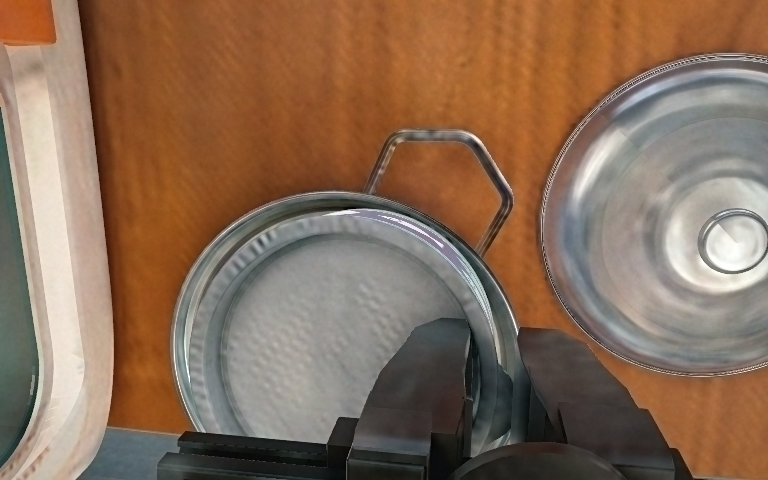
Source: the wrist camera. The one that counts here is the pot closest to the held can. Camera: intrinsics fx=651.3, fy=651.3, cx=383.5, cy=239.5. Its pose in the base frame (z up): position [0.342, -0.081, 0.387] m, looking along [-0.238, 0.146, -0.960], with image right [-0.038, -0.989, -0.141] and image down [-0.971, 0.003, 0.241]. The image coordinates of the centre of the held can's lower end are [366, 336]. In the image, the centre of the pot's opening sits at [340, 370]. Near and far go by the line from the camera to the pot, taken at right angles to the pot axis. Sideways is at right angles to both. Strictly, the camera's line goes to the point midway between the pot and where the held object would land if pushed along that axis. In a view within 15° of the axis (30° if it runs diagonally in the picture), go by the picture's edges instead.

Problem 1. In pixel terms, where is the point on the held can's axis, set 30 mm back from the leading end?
[339, 373]
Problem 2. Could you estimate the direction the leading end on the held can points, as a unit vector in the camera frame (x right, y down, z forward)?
[0.16, -0.12, 0.98]
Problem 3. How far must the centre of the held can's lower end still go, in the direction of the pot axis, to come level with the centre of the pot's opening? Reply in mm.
12 mm
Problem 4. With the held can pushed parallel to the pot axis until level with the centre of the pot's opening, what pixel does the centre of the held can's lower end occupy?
[373, 319]
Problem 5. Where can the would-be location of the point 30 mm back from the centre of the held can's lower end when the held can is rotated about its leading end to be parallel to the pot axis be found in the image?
[342, 390]
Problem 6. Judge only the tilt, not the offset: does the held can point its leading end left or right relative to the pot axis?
right
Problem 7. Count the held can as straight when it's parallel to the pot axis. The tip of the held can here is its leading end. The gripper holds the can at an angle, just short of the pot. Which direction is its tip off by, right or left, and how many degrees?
Right, 4 degrees
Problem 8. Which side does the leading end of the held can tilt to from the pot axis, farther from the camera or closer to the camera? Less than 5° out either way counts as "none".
farther
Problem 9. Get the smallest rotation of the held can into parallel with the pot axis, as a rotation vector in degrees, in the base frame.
[1, -7, 0]
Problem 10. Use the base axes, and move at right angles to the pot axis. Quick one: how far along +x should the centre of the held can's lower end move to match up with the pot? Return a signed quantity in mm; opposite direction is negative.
-15
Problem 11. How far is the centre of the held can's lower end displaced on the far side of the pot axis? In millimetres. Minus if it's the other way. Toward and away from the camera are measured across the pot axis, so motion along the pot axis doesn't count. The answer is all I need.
-18
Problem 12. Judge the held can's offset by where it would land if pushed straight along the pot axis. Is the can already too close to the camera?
Yes
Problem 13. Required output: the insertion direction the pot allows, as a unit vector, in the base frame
[0.00, 0.00, -1.00]
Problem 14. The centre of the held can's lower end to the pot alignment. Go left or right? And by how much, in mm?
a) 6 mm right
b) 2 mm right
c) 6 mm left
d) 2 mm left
d
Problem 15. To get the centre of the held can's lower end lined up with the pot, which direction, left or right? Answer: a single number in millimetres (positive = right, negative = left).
-2
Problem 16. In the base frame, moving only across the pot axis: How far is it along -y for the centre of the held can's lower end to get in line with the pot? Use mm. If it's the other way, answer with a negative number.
-10
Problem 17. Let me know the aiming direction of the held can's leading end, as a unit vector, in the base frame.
[-0.12, -0.02, -0.99]
